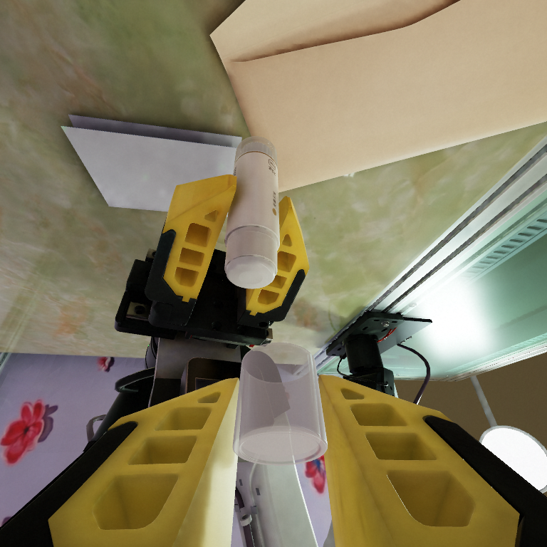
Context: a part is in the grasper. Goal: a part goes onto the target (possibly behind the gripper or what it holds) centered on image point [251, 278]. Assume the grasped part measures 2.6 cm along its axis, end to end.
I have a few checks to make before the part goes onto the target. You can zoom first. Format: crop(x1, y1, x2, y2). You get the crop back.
crop(110, 180, 420, 490)
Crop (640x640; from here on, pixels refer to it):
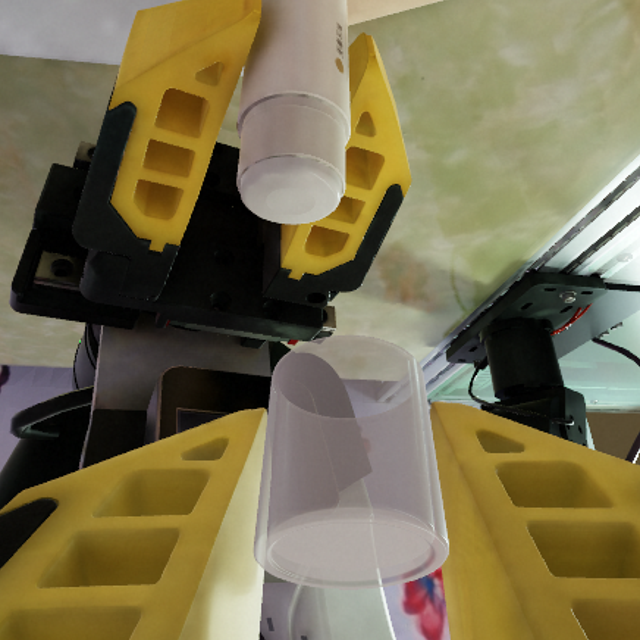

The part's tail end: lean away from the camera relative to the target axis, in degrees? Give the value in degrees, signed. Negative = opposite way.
-16

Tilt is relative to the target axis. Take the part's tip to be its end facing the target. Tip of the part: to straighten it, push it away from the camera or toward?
Toward

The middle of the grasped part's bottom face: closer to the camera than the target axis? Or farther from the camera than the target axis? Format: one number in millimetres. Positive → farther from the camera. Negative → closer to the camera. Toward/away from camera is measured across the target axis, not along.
0

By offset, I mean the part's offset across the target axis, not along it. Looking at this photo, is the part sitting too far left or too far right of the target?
It's sitting too far right.

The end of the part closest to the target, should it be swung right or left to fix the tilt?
It should be swung left.

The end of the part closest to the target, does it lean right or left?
It leans right.
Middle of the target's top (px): [291, 202]
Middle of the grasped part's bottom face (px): [347, 380]
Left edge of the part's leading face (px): [271, 380]
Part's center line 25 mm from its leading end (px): [350, 547]
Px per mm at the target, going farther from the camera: 2.8
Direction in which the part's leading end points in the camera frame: [0.00, -0.63, 0.78]
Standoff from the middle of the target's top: 36 mm
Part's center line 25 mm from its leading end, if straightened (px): [354, 558]
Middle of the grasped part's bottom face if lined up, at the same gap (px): [287, 381]
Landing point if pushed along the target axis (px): [341, 202]
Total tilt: 16°
